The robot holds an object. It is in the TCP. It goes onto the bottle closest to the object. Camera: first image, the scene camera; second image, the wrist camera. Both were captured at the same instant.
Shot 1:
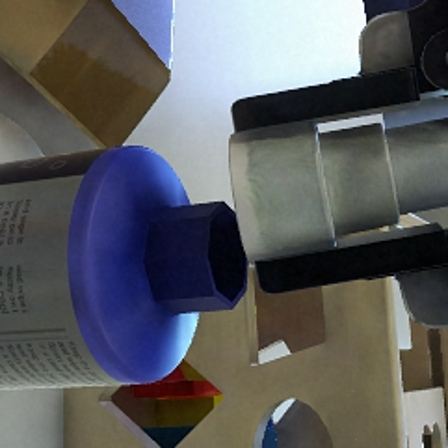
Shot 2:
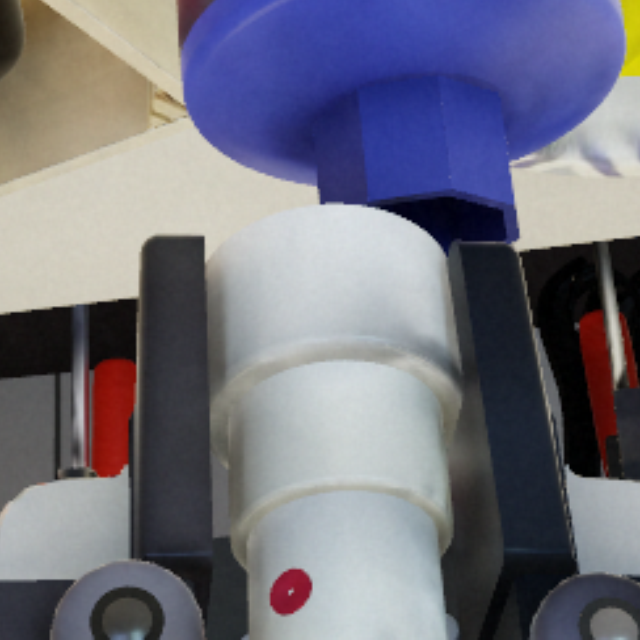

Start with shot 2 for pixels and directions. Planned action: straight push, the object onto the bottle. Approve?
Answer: Not yet. Swing the object's rear end 16° farther from the camera, pivoting on its leading end. Shift the object 11.1 mm right. Then guide it straight on.
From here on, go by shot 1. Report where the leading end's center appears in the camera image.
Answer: x=241, y=200
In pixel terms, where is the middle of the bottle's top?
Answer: x=228, y=255
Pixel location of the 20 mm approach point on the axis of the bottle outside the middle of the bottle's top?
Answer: x=318, y=245
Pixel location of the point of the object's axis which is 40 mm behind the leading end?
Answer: x=434, y=166
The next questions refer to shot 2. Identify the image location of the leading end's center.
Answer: x=324, y=289
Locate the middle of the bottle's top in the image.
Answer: x=423, y=237
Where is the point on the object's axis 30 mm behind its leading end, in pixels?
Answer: x=344, y=534
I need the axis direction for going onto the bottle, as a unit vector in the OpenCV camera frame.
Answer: [-0.07, -0.89, 0.45]
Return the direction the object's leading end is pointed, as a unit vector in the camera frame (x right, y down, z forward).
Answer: [-0.05, -0.74, 0.68]
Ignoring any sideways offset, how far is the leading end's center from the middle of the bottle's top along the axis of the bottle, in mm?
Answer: 5.2 mm
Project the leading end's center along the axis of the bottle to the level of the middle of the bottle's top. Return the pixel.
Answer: x=321, y=245
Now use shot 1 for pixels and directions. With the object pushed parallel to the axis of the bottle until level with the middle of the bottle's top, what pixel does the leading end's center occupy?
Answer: x=218, y=202
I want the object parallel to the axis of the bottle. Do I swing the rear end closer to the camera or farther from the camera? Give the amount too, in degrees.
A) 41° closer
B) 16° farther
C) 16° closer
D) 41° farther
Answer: C
